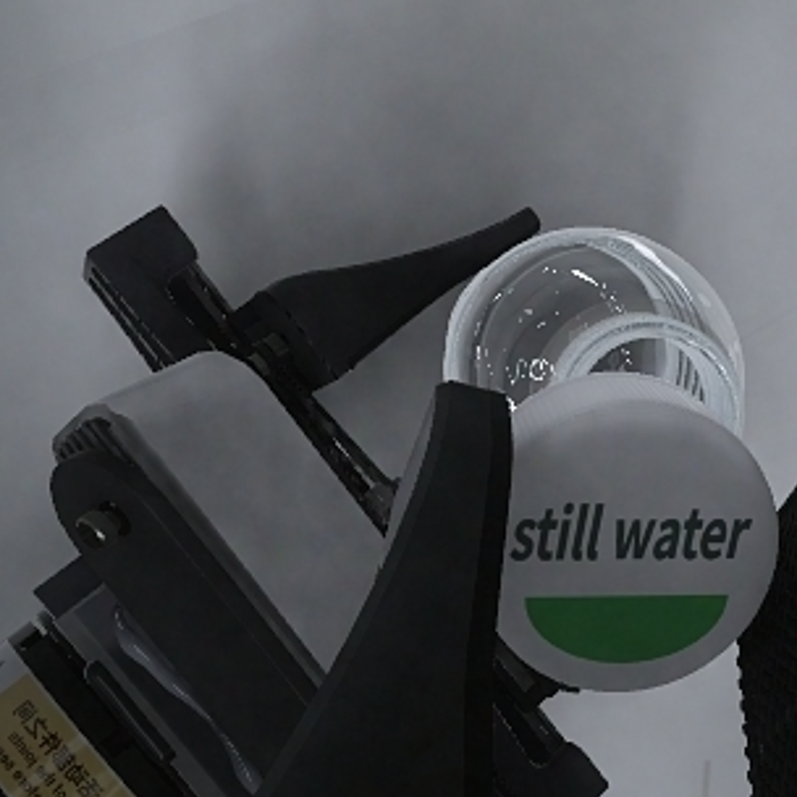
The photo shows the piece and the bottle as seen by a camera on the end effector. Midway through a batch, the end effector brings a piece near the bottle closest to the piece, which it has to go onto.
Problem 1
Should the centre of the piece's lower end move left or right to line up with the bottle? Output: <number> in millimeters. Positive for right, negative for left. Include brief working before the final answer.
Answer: Leading end at (606, 512), bottle at (653, 416)
Gap along the axis ≈ 35.2 mm
Pushed straight on, it lands at (575, 463)
Its miss has a component of 77.7 px left
Scale that way ≈ 7.23 px/mm
Offset = 77.7 / 7.23 = 10.7 mm
=> 10.7
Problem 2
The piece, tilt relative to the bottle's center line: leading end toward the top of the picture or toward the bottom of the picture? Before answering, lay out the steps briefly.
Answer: Leading end at (606, 512)
10 mm back along its center line: (626, 546)
If it were straight, that would be at (619, 532)
The difference has a component of 15.2 px toward the bottom of the picture
At about 9.91 px/mm, that's 15.2 / 9.91 = 1.5 mm
Its tail end leans asin(1.5 / 10) = 9° that way, so its leading end points toward the top of the picture
=> up
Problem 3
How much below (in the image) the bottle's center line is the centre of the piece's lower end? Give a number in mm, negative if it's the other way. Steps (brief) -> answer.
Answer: Leading end at (606, 512), bottle at (653, 416)
Gap along the axis ≈ 35.2 mm
Pushed straight on, it lands at (575, 463)
Its miss has a component of 46.7 px toward the bottom of the picture
Scale that way ≈ 7.22 px/mm
Offset = 46.7 / 7.22 = 6.5 mm
=> 6.5
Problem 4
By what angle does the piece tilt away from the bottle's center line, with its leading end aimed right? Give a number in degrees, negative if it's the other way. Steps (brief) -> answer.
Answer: Leading end at (606, 512)
10 mm back along its center line: (626, 546)
If it were straight, that would be at (619, 532)
The difference has a component of 8.2 px right
At about 10.0 px/mm, that's 8.2 / 10.0 = 0.8 mm
Its tail end leans asin(0.8 / 10) = 5° that way, so its leading end points left
=> -5
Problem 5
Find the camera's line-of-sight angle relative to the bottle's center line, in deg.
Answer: 11°
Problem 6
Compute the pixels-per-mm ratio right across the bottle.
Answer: 7.2
